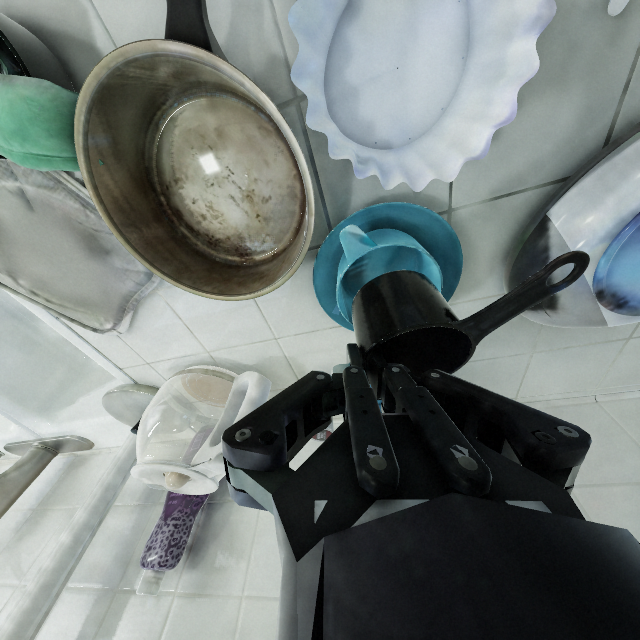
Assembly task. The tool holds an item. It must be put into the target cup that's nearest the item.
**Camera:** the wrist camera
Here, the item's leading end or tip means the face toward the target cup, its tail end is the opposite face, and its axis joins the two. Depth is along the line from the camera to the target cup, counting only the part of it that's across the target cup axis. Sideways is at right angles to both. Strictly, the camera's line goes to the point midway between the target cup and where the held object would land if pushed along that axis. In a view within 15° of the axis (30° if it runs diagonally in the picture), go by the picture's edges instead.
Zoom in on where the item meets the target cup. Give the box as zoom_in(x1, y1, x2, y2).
zoom_in(290, 210, 500, 420)
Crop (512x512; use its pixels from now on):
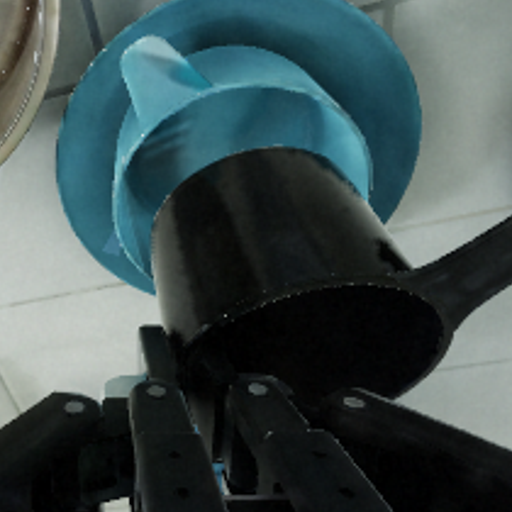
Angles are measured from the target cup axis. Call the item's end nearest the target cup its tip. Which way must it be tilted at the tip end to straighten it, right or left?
right
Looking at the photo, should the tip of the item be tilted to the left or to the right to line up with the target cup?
To the right.
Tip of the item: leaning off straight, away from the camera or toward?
Toward
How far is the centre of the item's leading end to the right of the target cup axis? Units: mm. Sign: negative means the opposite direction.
0.4
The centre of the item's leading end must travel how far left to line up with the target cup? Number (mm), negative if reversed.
0.4
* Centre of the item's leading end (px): (247, 225)
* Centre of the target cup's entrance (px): (239, 206)
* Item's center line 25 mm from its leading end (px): (268, 278)
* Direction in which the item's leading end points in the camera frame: [-0.07, -0.72, 0.69]
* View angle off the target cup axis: 34.7°
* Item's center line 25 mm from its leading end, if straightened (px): (262, 270)
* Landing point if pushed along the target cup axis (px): (239, 203)
